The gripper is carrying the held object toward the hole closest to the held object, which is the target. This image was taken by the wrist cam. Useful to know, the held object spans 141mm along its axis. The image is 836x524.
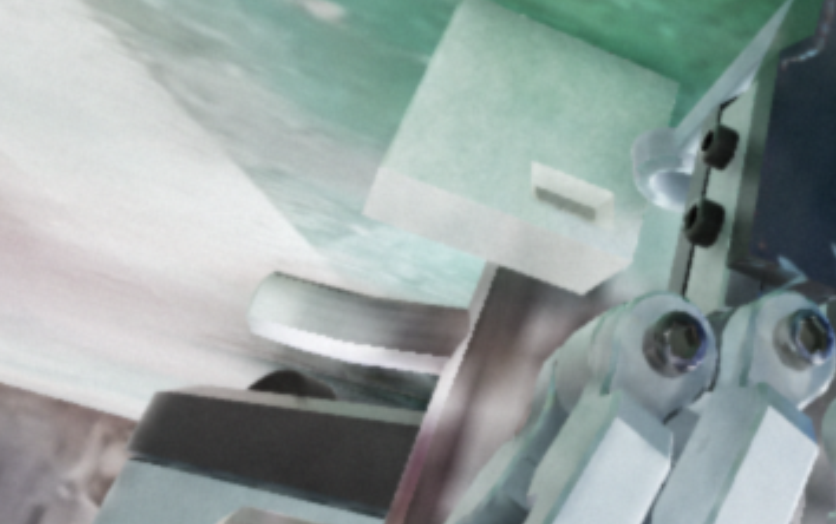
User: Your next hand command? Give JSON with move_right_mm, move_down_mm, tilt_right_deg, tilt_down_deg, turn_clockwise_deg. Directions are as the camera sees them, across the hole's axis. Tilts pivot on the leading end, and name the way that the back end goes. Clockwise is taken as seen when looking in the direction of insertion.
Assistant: {"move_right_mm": -14.8, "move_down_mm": -1.5, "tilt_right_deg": -4, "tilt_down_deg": 10, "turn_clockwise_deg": 0}

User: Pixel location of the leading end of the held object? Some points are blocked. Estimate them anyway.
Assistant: (658, 193)

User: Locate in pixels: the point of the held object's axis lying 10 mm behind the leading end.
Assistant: (680, 171)

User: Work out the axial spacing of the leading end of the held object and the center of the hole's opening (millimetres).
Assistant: 14 mm

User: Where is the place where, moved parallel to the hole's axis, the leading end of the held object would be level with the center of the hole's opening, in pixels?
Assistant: (636, 211)

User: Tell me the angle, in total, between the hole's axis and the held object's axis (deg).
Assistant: 11°
